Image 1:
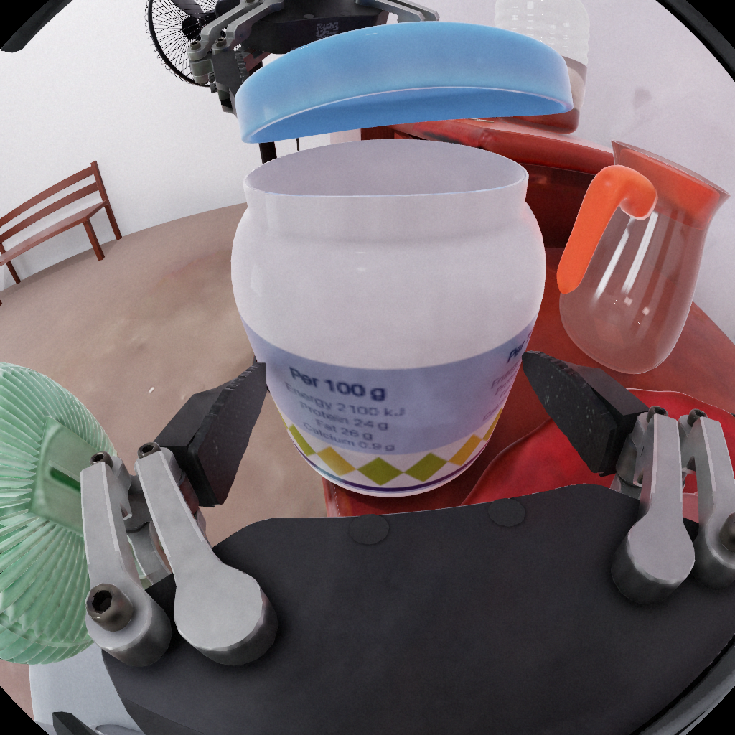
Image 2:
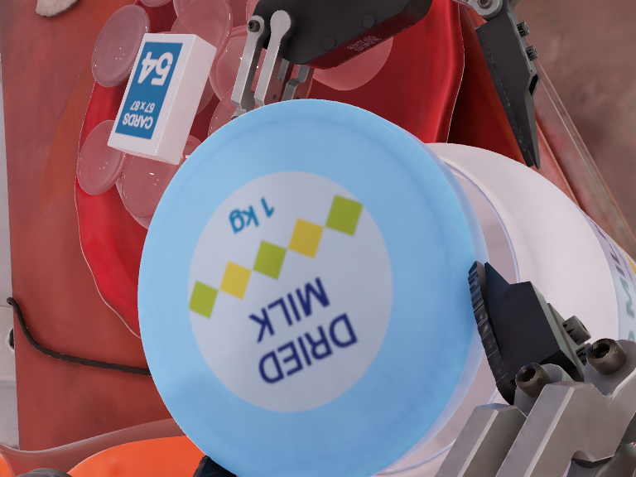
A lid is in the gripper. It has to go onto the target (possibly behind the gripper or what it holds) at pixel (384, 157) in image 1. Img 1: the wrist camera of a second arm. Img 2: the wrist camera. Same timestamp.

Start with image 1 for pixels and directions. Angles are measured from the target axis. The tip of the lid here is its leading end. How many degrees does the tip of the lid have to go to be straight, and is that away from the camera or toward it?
9.2°, away from the camera

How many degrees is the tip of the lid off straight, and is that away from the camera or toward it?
9.2°, toward the camera

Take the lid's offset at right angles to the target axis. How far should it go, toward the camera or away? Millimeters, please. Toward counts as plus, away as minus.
-3.0 mm

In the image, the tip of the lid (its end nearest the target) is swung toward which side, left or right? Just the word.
right

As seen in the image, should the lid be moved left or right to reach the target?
Left

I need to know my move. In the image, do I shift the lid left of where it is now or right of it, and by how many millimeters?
Left of it, 8.5 mm

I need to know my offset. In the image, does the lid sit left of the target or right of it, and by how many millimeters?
Right of it, 8.5 mm
